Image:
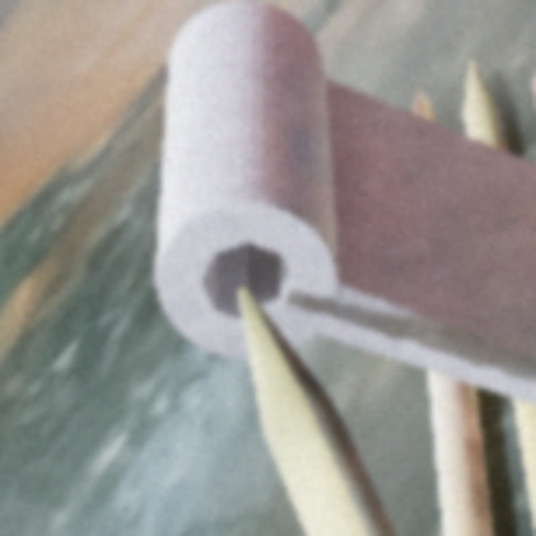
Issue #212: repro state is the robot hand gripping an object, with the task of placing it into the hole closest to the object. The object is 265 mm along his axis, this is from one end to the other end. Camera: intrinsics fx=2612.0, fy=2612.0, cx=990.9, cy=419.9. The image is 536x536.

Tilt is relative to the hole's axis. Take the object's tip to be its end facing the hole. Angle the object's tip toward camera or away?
away
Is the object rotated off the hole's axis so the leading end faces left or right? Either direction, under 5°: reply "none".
Left
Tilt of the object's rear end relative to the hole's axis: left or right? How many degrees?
Right, 13.3°
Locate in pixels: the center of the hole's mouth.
(248,282)
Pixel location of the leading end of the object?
(243,291)
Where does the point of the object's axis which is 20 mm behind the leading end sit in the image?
(322,467)
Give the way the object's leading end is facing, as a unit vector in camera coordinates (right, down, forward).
[-0.44, -0.57, 0.69]
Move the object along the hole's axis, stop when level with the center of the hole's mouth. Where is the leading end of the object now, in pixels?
(243,283)
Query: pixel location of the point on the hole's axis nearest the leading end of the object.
(248,290)
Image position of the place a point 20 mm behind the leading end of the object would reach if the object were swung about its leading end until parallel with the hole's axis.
(243,440)
